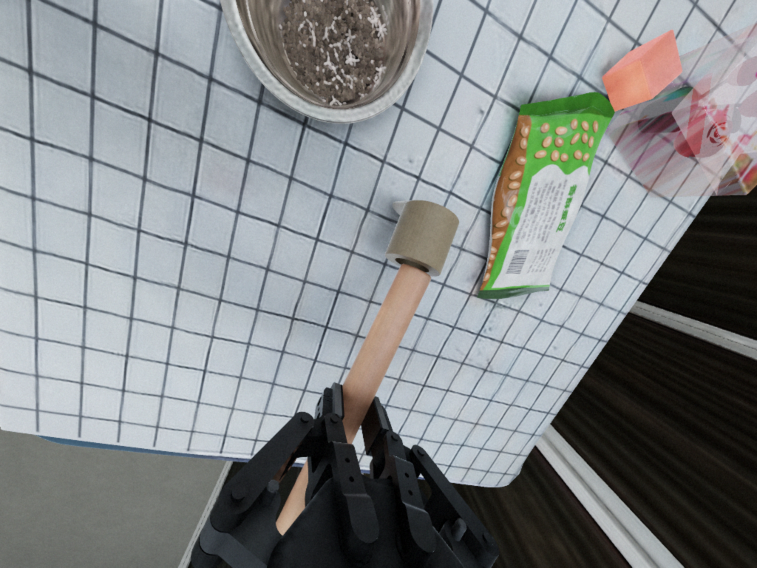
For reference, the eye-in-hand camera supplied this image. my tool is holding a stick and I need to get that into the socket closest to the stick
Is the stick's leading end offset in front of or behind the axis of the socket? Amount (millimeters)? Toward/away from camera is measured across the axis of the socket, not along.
Can't tell exactly from this view: probably between 14.0 mm in front and 2.0 mm behind. I'd look again from closer, or from another side.

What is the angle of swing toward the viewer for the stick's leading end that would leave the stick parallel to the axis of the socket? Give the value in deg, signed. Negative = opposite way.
-4

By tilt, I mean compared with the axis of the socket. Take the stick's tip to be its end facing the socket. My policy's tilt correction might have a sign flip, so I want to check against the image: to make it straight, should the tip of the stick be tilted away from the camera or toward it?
The tip should be tilted away from the camera.

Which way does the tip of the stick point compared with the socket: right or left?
Right

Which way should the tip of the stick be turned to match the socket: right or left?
Left

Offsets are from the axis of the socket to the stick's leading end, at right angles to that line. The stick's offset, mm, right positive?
5.1 mm

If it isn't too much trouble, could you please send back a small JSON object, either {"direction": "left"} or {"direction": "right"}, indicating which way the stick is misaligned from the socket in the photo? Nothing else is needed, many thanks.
{"direction": "right"}
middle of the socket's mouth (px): (411, 265)
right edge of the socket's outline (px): (429, 271)
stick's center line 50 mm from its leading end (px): (389, 327)
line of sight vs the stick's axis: 82°
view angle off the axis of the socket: 78°
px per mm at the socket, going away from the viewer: 0.3
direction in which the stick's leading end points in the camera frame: [0.44, -0.90, 0.01]
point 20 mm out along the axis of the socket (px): (403, 288)
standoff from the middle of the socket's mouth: 3.3 mm
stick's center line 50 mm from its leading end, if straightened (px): (394, 329)
